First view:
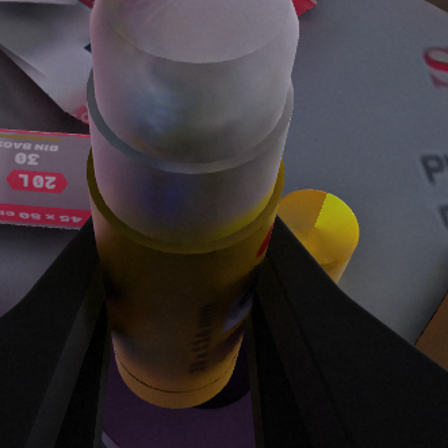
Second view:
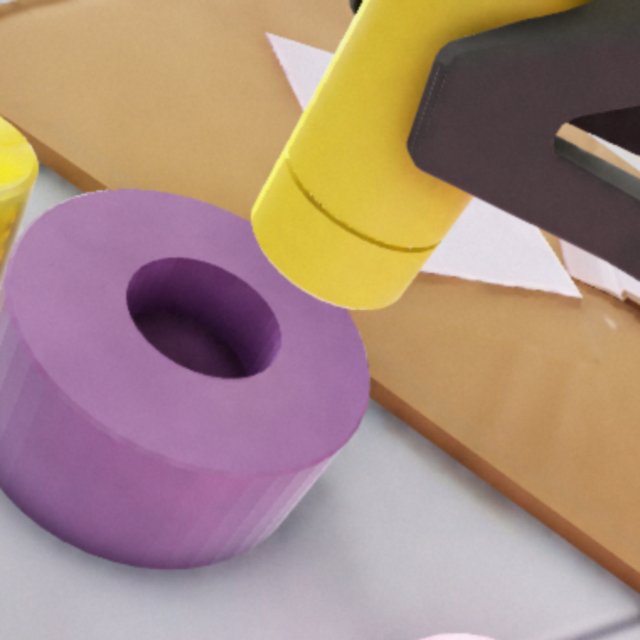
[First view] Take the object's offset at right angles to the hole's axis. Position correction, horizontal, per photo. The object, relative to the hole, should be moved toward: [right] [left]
Right
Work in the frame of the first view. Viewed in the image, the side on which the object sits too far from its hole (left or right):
Left
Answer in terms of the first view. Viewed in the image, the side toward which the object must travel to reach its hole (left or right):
Right
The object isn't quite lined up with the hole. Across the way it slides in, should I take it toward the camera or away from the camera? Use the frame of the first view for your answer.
away
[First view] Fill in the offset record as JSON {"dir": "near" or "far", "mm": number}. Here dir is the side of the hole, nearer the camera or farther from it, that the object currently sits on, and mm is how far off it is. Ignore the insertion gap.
{"dir": "near", "mm": 8.6}
